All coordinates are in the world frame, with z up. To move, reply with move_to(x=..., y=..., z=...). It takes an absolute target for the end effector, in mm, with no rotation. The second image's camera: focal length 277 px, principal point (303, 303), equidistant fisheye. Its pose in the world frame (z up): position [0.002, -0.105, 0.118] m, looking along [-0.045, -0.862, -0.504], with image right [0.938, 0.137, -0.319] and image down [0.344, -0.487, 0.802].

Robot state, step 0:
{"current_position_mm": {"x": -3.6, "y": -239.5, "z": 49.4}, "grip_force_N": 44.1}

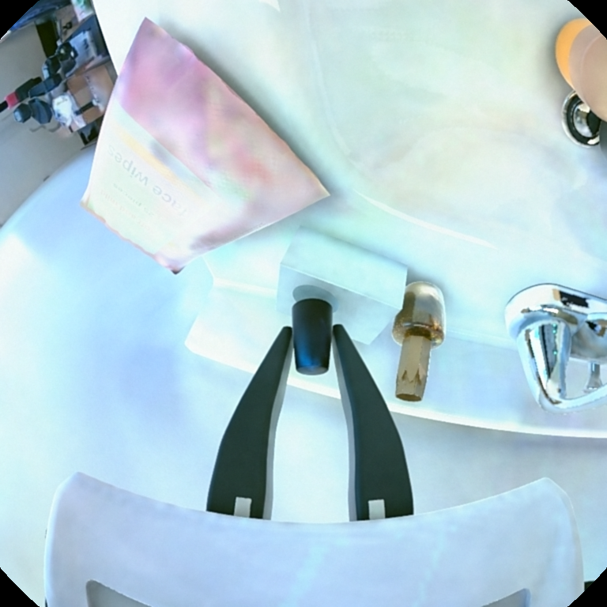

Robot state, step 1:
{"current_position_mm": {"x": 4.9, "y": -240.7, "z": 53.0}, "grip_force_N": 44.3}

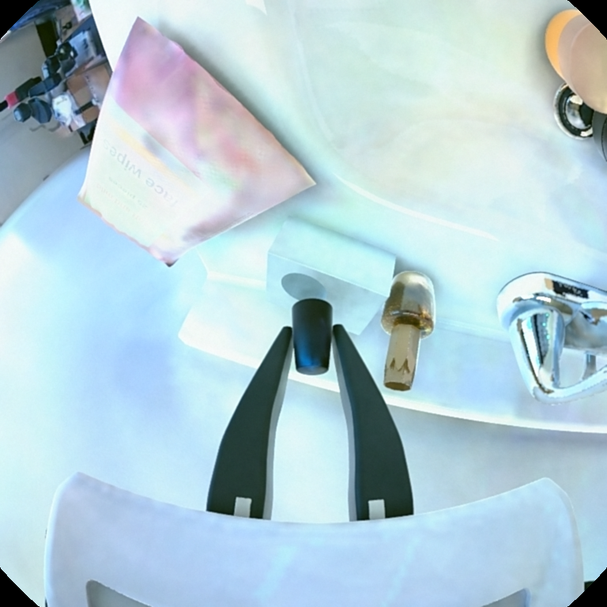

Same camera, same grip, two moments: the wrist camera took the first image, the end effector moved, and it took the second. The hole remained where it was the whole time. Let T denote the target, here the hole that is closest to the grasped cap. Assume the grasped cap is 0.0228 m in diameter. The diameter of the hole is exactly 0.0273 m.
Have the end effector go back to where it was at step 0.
move_to(x=-3.6, y=-239.5, z=49.4)

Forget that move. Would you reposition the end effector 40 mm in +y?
move_to(x=4.9, y=-200.7, z=53.0)

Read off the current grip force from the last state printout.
44.3 N
